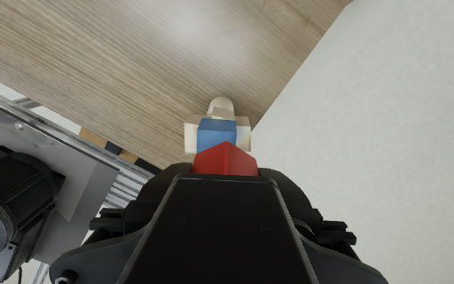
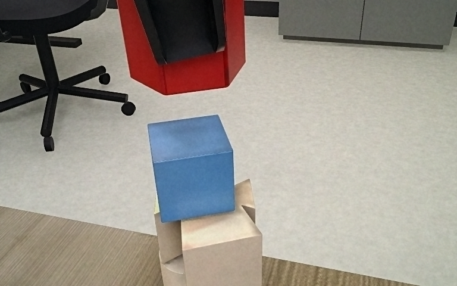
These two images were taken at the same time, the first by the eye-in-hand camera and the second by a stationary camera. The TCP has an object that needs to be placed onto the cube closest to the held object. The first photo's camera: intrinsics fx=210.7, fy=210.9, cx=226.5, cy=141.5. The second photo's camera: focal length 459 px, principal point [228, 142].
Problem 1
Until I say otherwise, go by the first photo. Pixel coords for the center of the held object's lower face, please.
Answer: [224, 171]
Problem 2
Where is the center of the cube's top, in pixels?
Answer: [215, 149]
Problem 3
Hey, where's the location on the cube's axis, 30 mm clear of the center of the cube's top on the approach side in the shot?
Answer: [212, 170]
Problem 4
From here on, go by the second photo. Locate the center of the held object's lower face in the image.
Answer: [189, 70]
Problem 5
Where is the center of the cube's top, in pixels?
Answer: [188, 136]
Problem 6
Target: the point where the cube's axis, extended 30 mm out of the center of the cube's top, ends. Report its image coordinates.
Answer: [181, 65]
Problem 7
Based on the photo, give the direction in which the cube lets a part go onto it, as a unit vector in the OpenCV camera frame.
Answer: [0.04, 0.85, 0.53]
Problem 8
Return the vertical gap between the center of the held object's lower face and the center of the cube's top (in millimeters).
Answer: 25
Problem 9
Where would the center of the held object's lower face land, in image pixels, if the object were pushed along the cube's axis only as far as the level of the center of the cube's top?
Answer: [194, 125]
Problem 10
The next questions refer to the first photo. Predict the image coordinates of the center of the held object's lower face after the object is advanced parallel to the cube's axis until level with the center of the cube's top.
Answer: [225, 154]
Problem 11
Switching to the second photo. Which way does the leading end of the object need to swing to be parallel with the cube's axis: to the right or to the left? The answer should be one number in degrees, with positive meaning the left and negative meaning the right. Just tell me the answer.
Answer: +1
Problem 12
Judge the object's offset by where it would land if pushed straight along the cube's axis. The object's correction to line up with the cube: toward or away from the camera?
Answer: Toward
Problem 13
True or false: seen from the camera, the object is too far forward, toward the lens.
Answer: False
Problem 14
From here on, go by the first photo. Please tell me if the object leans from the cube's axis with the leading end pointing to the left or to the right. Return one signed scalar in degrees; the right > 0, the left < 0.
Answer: 0
